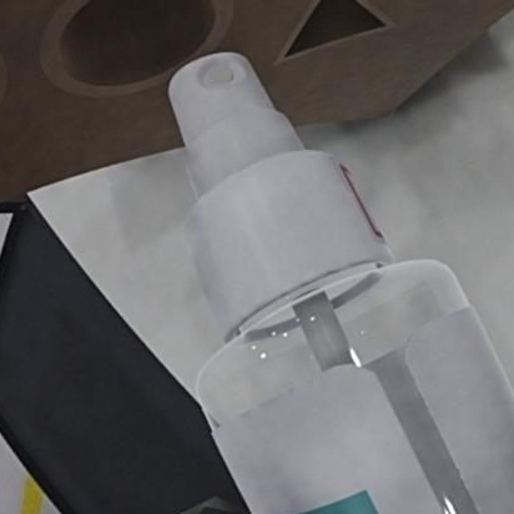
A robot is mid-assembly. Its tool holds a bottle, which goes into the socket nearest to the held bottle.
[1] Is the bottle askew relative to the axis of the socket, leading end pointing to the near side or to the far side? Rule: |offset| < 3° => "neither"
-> Far side
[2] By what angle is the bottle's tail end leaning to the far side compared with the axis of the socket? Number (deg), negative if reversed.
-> -8
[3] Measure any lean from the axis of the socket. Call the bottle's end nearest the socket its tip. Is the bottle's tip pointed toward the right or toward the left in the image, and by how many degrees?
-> Toward the left, 3°
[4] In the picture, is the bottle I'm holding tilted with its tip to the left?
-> Yes
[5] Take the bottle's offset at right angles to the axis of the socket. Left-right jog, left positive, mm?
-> 10.2 mm
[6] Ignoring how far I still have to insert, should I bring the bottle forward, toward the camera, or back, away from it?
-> I should bring it back.
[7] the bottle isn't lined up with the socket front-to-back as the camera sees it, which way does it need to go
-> back, away from the camera
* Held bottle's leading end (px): [208, 78]
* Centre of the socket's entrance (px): [137, 36]
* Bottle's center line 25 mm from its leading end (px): [258, 190]
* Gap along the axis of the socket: 18.9 mm
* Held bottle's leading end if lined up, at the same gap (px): [157, 109]
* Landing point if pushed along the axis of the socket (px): [185, 6]
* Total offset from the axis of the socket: 10.9 mm
